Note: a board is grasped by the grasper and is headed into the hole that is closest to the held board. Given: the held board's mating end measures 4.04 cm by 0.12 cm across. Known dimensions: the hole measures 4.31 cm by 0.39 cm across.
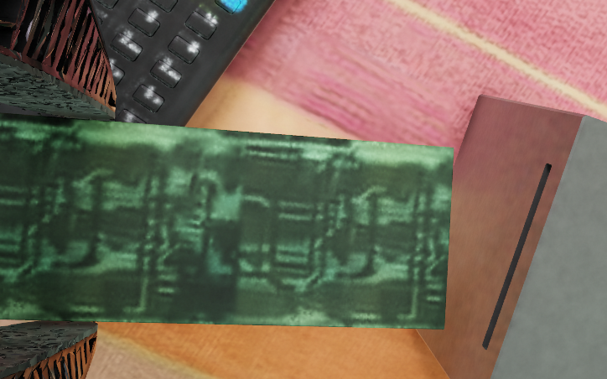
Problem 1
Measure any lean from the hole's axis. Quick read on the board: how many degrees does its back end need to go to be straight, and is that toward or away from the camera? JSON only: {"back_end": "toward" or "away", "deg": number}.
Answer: {"back_end": "away", "deg": 2}
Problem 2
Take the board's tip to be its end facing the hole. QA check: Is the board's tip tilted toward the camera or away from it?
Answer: The tip is tilted 2° away from the camera.
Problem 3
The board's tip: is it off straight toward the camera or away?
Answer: Away, by 2°.
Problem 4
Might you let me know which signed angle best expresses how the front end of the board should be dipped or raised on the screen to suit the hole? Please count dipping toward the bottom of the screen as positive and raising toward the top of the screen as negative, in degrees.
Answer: +14°
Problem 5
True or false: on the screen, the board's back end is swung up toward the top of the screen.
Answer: False
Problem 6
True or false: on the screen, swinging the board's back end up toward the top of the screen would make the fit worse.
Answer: False
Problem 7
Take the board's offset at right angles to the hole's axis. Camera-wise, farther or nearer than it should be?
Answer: Farther
